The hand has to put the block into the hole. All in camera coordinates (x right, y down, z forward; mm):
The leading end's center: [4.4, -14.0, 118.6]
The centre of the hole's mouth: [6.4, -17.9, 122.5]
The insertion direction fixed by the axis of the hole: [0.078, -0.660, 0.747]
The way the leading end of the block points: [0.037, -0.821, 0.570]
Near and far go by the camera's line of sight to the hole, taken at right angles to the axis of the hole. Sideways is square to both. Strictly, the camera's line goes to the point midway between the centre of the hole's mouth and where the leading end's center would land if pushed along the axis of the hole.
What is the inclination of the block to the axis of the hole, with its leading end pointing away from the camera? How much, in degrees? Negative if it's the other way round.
-14

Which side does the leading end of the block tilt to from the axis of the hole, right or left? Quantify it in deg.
3° left

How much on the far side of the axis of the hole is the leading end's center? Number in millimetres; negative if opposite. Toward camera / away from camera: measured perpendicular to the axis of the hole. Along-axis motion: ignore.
+0.4

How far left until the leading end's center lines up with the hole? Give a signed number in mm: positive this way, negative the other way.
-1.6
